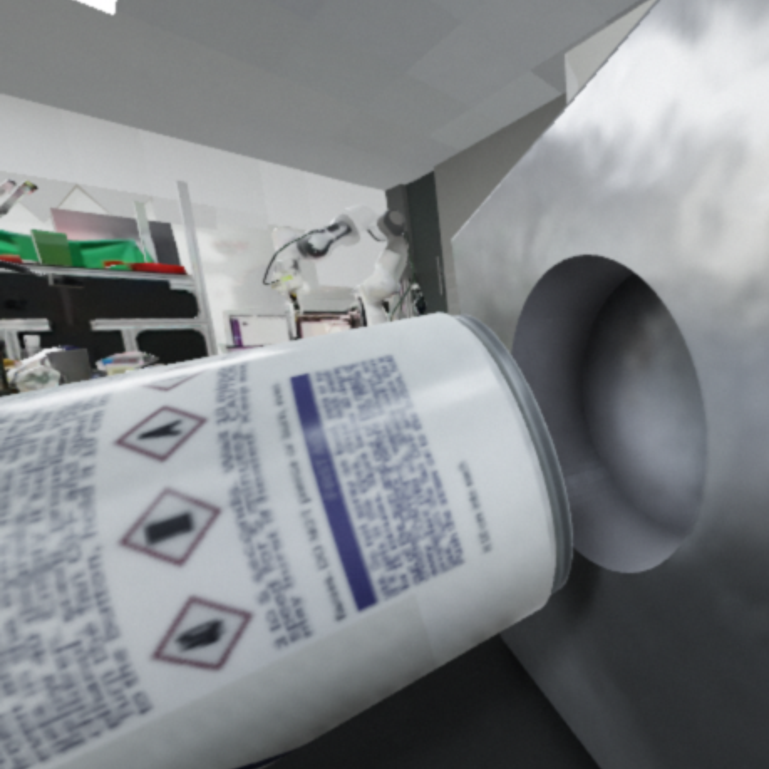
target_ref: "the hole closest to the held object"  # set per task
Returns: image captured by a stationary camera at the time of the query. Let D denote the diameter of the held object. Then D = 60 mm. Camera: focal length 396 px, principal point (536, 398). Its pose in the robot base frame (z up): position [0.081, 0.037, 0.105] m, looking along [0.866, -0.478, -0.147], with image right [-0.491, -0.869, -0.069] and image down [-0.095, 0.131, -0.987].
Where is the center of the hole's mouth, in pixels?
(576, 415)
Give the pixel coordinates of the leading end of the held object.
(496, 452)
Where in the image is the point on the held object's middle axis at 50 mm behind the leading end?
(206, 558)
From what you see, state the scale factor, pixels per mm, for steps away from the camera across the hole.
2.7
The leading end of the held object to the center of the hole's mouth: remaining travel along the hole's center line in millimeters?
14.5 mm
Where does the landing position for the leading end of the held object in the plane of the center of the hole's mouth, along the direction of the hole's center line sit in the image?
(554, 439)
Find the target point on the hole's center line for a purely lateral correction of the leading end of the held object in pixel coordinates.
(512, 427)
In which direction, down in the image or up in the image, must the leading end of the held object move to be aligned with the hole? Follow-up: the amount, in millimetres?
Up, 4.1 mm
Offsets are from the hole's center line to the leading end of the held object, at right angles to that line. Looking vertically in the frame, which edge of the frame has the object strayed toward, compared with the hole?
The bottom edge
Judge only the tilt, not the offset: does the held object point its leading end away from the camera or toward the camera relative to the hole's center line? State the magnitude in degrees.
Toward, 5°
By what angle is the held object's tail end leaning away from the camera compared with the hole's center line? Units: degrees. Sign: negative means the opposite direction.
5
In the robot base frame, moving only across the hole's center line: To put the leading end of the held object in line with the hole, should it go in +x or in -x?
-x
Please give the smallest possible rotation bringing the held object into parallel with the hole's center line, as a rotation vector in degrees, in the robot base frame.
[9, 0, 2]
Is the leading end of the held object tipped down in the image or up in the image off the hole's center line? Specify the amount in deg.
Up, 8°
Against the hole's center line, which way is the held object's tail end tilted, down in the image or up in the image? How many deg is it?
Down, 8°
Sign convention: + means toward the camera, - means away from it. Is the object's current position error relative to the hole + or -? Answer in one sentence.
The error is -.
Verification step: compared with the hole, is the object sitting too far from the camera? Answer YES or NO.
YES
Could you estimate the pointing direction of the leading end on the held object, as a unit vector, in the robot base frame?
[-0.04, -0.99, 0.15]
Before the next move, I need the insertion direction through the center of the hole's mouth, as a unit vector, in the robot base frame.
[0.00, -1.00, 0.00]
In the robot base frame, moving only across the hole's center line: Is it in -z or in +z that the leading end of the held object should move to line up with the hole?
+z
